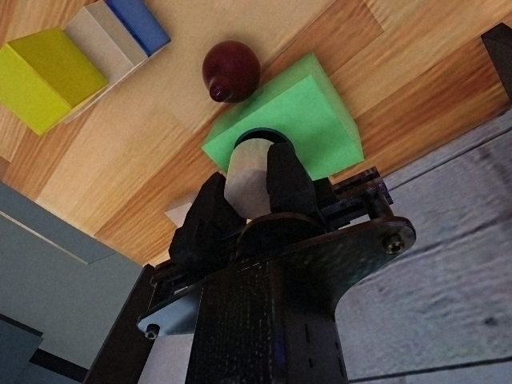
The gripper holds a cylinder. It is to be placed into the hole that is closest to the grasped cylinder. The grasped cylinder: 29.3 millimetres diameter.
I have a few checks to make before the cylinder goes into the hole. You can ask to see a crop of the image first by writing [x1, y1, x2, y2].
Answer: [180, 110, 310, 240]
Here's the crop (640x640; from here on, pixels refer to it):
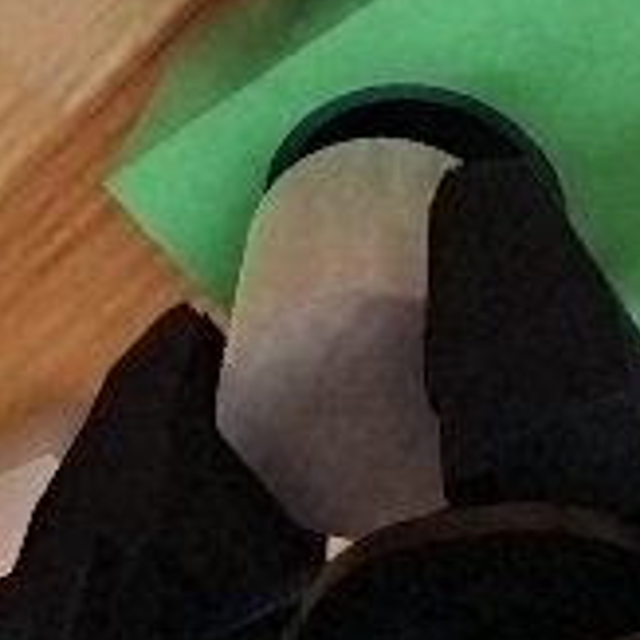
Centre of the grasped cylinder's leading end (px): (381, 258)
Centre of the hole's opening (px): (413, 223)
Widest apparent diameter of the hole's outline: 274 px
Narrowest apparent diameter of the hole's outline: 230 px
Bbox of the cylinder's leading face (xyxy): [247, 135, 515, 368]
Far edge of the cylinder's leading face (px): (355, 366)
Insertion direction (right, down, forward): [0.16, -0.64, 0.75]
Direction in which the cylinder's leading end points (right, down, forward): [0.03, -0.59, 0.80]
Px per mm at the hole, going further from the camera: 7.5
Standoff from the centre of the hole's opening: 7.5 mm
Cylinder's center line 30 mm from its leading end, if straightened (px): (331, 440)
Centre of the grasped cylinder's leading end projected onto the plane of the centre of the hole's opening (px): (391, 220)
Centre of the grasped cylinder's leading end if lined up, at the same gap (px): (404, 260)

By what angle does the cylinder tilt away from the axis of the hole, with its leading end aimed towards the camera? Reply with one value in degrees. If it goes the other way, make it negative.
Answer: -5

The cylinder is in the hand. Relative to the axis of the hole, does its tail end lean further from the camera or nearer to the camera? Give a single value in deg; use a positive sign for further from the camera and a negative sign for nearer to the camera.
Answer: -5

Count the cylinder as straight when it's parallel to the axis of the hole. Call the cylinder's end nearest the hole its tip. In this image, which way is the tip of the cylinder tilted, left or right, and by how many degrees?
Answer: Left, 6 degrees

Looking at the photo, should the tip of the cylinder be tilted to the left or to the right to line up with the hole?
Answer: To the right.
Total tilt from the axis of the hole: 8°
